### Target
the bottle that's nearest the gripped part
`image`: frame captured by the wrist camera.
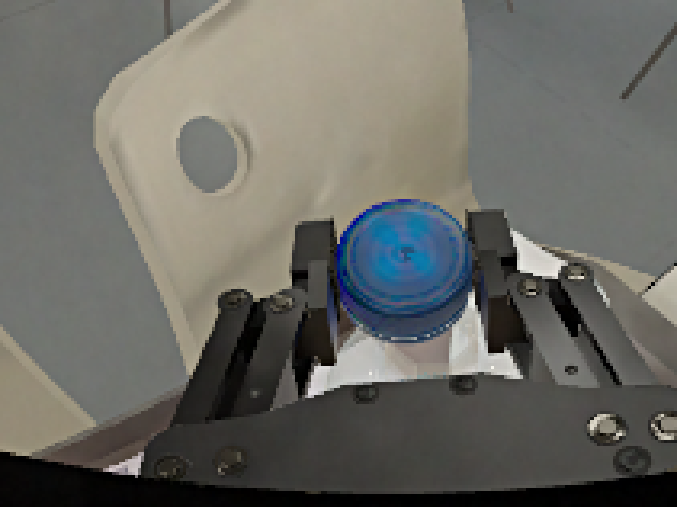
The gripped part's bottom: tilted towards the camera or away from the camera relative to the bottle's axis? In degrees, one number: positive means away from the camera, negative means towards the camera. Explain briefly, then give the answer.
If it were straight, the gripped part would be seen about 34° from end-on
It's seen about 26° from end-on
Its tail end leans 34 - 26 = 8° towards the camera, so its bottom points away from the camera
Final answer: 8
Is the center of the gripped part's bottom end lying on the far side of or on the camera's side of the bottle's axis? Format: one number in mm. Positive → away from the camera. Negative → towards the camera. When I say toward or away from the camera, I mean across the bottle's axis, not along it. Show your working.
Bottom at (405, 286), bottle at (431, 327)
Gap along the axis ≈ 23.1 mm
Pushed straight on, it lands at (406, 334)
Its miss has a component of 6.4 px towards the camera
Scale that way ≈ 3.17 px/mm
Offset = 6.4 / 3.17 = 2.0 mm
Final answer: -2.0
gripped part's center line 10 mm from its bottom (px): (404, 267)
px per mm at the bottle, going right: 3.8
